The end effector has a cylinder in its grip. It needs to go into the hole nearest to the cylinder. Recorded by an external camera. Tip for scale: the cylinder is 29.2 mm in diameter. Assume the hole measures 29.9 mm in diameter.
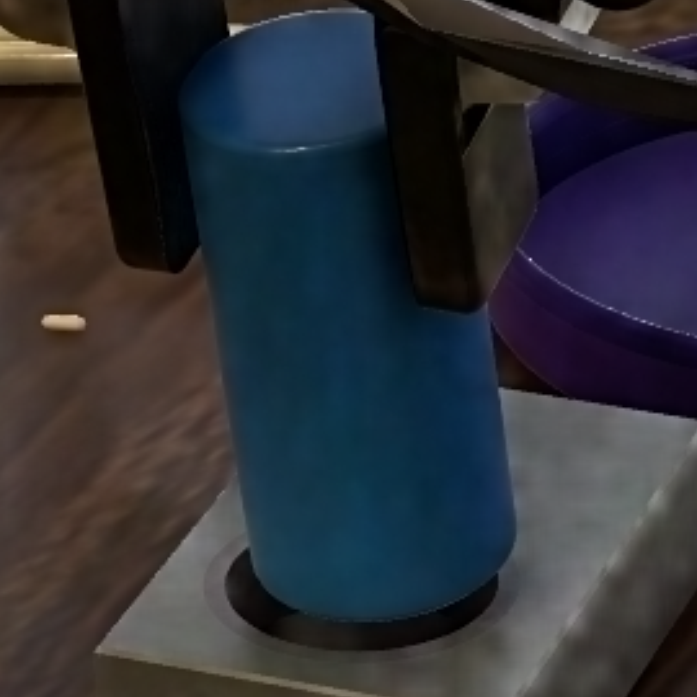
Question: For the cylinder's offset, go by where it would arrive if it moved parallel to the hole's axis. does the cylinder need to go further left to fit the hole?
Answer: yes

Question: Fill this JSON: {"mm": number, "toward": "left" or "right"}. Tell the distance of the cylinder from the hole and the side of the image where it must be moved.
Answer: {"mm": 3, "toward": "left"}

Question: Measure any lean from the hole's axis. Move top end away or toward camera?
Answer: away

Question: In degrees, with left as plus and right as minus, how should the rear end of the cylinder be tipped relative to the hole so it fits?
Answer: -6°
